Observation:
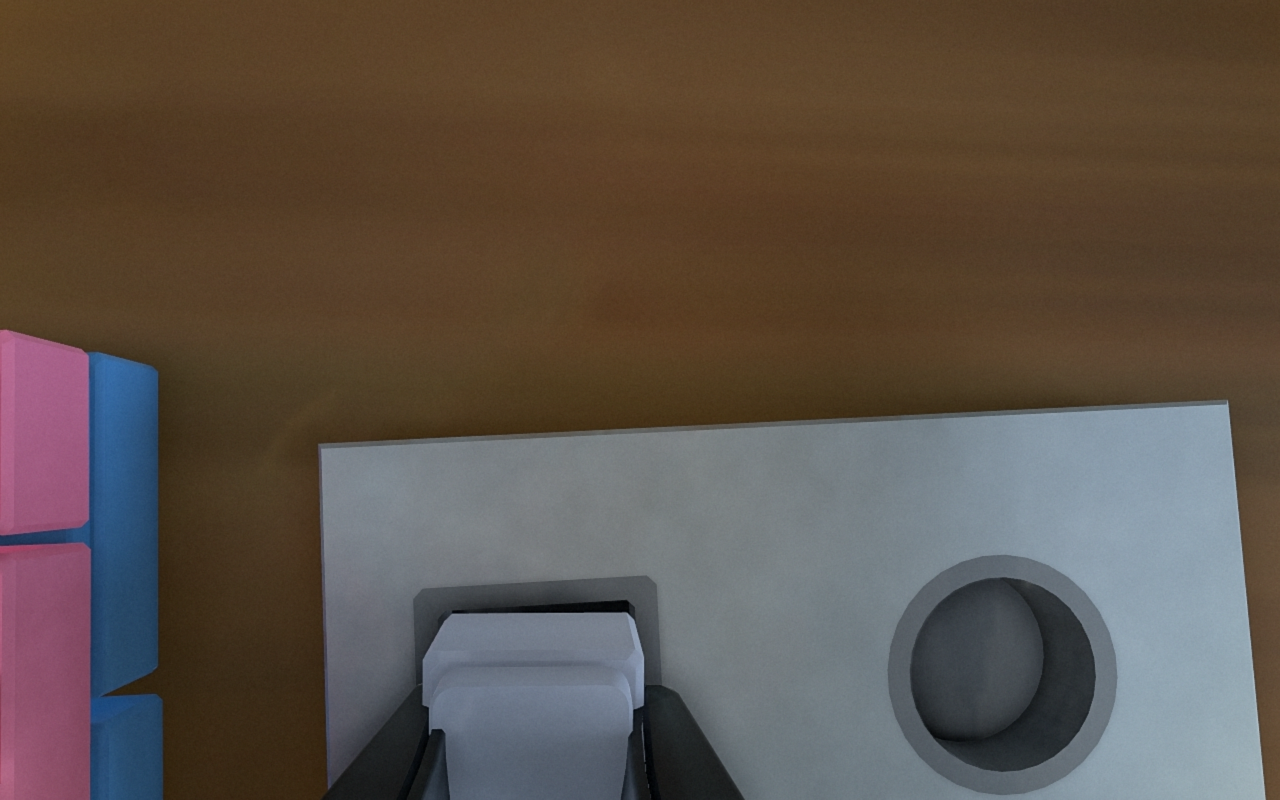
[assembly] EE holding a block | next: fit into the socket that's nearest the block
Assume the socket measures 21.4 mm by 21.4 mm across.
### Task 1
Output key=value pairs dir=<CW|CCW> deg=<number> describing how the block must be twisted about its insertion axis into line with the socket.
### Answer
dir=CCW deg=3

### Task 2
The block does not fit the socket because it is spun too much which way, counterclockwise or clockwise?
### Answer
clockwise

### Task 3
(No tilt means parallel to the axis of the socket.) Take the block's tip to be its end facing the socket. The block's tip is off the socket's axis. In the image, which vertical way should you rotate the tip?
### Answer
Down

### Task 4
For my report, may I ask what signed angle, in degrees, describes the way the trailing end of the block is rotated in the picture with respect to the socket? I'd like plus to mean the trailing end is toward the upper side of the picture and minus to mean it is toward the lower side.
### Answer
-5°
